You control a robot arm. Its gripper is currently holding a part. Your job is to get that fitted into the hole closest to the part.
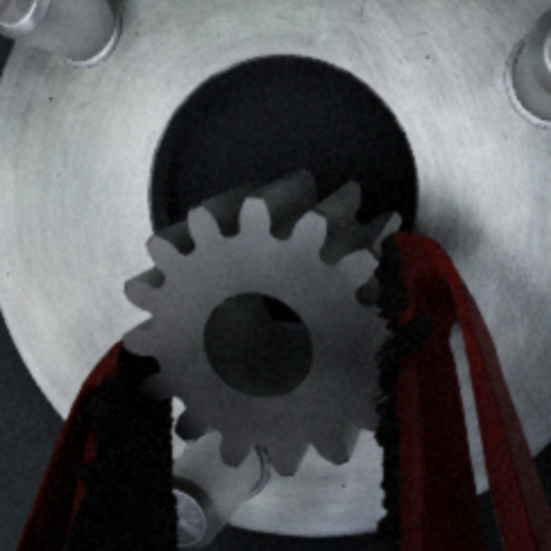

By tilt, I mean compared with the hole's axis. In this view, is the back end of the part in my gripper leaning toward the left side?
Yes

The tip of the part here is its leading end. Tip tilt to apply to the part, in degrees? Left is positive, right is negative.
+2°

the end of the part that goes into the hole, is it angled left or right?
right

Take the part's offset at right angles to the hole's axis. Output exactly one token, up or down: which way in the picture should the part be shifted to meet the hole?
up

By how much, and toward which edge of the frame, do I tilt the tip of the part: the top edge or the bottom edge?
8° toward the bottom edge

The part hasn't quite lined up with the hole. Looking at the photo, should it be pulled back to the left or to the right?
It should be pulled back to the left.
